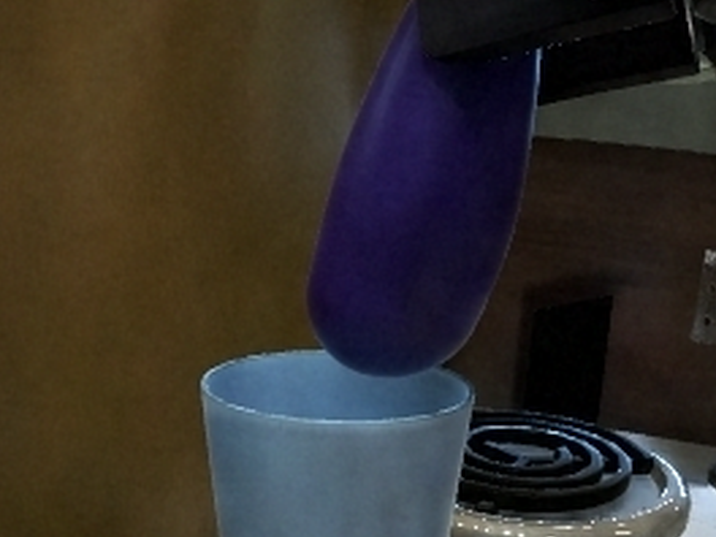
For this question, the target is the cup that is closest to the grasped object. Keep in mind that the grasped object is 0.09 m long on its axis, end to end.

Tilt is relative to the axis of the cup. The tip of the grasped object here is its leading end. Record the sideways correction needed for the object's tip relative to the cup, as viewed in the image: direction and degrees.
Right, 11°
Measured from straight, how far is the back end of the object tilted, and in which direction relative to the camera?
4°, toward the camera
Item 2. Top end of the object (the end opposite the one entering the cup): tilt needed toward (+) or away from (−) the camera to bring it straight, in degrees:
-4°
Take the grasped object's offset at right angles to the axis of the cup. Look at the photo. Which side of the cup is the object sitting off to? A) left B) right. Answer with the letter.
B
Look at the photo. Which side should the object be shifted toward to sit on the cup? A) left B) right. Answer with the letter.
A
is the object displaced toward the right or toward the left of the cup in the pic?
toward the right
